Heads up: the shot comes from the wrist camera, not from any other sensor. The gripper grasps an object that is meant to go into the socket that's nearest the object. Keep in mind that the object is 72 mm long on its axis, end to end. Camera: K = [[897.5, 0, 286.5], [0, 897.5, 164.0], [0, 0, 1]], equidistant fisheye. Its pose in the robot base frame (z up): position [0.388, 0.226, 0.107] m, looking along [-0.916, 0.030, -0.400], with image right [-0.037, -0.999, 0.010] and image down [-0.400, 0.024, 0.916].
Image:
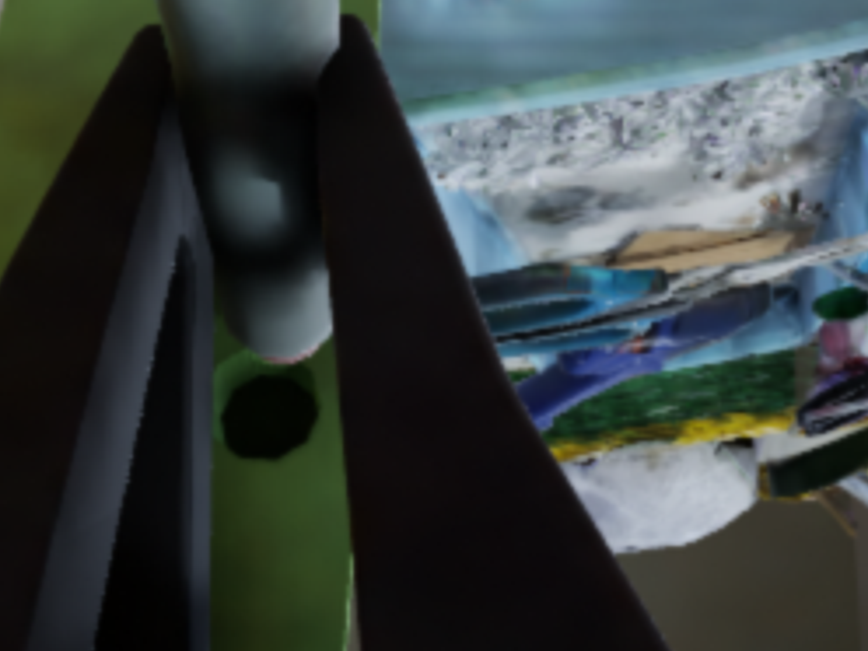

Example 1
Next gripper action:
Tilt the object's back end 14 deg down in the image, pivoting on its leading end. Move the object 3 mm left and 7 mm down in the image. Then guide it straight in.
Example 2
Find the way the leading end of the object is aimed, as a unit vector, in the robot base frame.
[-0.97, -0.03, 0.24]
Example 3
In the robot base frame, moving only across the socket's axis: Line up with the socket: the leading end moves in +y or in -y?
+y
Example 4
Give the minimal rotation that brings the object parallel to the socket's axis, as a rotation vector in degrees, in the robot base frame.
[0, -14, -2]
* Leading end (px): (285, 339)
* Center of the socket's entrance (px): (262, 403)
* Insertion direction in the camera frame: [0.04, 0.40, 0.92]
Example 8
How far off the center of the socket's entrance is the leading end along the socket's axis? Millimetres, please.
Can't tell exactly from nearly end-on: about 0 to 7 mm. A look from the side would settle it.
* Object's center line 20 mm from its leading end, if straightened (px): (277, 289)
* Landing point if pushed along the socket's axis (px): (286, 341)
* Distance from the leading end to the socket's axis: 7 mm
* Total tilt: 14 deg
